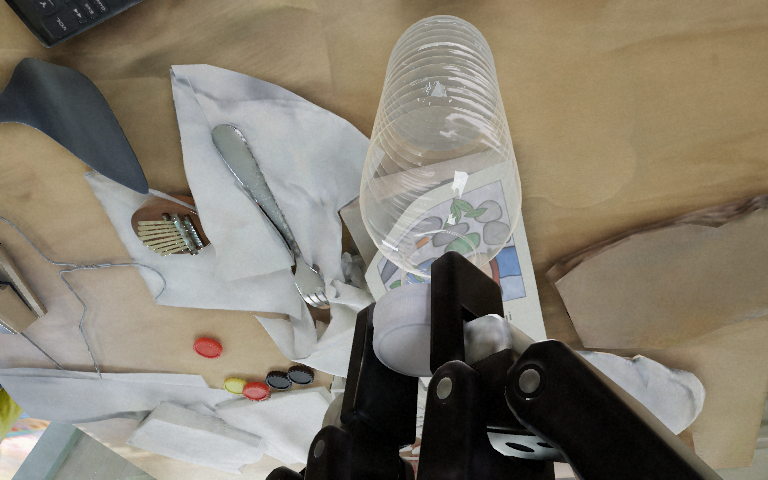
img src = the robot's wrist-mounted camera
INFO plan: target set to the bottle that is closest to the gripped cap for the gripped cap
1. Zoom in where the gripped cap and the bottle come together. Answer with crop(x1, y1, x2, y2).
crop(330, 190, 550, 410)
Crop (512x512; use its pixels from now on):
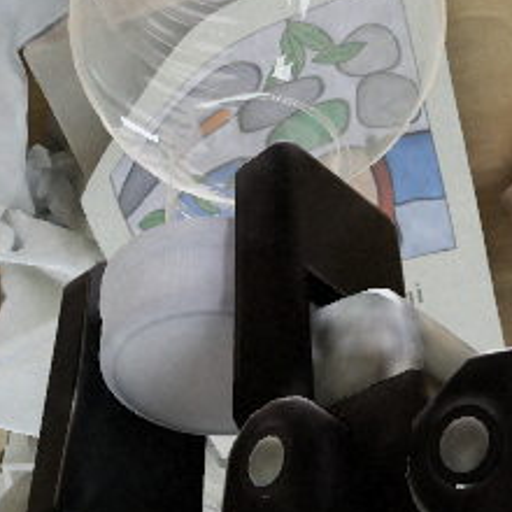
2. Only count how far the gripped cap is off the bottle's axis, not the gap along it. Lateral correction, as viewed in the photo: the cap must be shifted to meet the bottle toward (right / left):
Right
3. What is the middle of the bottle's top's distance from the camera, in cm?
15.2 cm
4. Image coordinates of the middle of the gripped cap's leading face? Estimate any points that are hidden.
(216, 294)
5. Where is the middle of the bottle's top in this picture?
(253, 174)
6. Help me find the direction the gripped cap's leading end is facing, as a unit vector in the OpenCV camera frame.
[0.08, -0.66, 0.75]
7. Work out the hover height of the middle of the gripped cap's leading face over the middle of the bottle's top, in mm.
24.4
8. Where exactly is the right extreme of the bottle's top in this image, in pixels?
(352, 177)
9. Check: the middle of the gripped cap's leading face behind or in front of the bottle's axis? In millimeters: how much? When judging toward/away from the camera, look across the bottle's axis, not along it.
2.8 mm in front
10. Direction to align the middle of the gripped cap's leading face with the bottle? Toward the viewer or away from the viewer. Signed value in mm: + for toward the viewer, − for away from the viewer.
-2.8
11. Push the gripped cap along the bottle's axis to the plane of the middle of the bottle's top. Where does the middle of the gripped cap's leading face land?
(221, 159)
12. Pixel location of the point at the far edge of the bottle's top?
(250, 242)
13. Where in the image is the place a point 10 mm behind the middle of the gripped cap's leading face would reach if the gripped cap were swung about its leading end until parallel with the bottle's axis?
(213, 361)
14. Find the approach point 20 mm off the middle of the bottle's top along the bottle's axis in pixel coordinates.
(252, 283)
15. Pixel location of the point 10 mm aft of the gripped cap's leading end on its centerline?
(215, 361)
